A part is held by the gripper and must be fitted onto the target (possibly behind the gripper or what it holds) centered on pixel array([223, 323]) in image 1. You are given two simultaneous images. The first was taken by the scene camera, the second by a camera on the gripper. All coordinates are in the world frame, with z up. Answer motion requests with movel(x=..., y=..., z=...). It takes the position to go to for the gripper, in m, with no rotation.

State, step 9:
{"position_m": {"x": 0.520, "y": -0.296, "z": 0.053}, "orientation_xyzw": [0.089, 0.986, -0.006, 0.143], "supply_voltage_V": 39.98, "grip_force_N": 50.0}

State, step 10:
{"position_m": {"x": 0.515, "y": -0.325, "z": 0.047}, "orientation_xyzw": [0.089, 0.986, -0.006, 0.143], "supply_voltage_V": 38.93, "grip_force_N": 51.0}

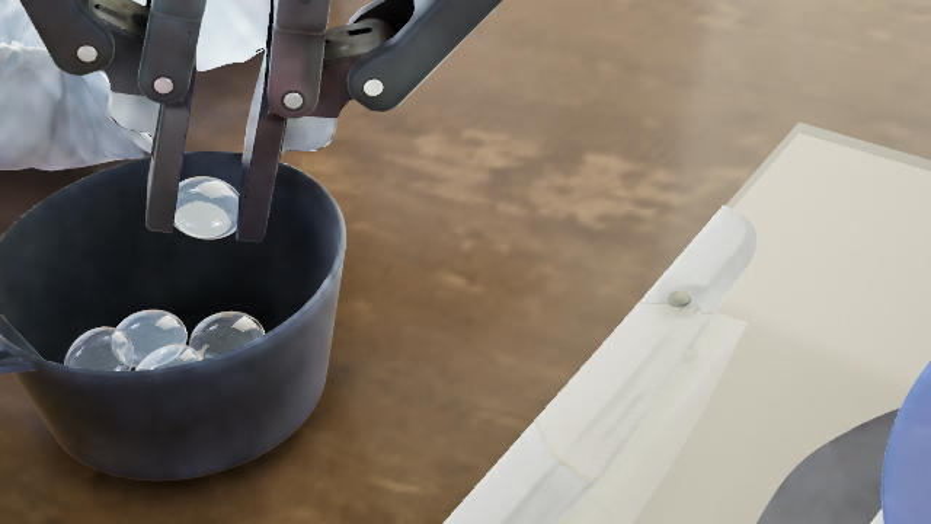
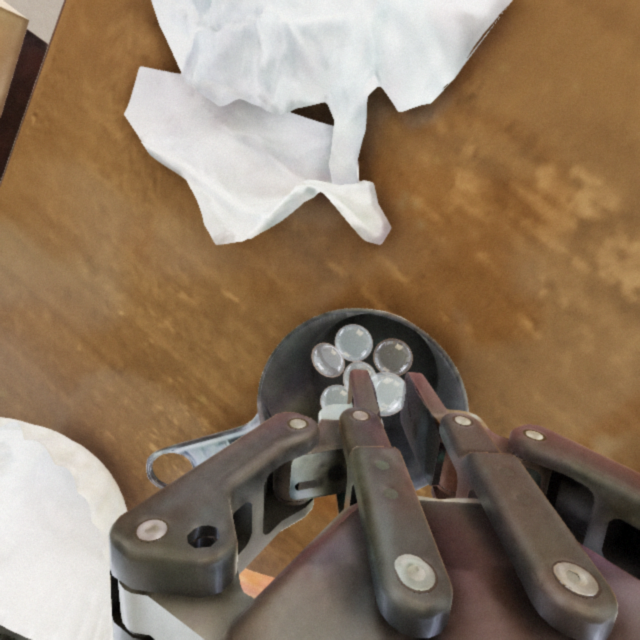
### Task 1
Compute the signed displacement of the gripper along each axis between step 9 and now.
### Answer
{"x": -0.005, "y": -0.029, "z": -0.006}
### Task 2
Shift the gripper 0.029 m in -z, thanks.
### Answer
movel(x=0.515, y=-0.325, z=0.018)
